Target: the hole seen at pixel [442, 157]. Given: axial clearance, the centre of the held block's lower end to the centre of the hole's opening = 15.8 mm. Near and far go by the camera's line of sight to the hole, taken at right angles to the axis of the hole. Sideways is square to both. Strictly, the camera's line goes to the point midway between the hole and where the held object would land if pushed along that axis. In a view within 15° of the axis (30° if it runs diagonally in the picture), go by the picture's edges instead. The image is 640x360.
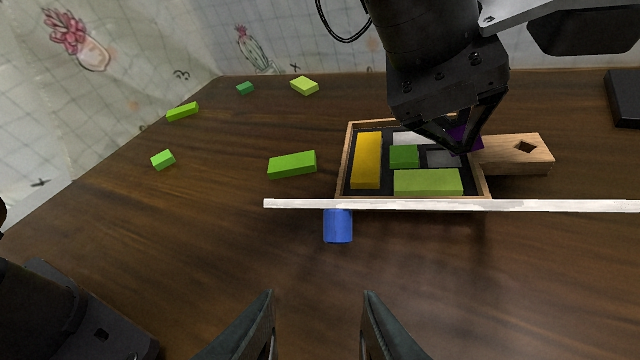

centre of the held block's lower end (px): (465, 142)
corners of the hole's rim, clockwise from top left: (425, 148), (456, 146), (462, 166), (428, 167)
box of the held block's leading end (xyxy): [447, 127, 484, 157]
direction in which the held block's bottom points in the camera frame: [0.60, 0.53, 0.60]
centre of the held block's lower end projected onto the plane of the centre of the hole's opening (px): (462, 155)
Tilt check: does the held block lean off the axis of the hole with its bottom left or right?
right
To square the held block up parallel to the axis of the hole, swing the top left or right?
right
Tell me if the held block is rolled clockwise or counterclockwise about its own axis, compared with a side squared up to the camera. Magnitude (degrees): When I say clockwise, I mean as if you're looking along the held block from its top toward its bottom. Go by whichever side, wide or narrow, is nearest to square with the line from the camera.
clockwise, 6 deg
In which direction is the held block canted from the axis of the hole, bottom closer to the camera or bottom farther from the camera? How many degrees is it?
farther, 14 deg
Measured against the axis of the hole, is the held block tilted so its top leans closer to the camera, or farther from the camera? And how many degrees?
closer, 14 deg
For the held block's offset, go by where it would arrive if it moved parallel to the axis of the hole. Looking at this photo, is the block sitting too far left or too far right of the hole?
It's sitting too far right.
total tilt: 25 deg
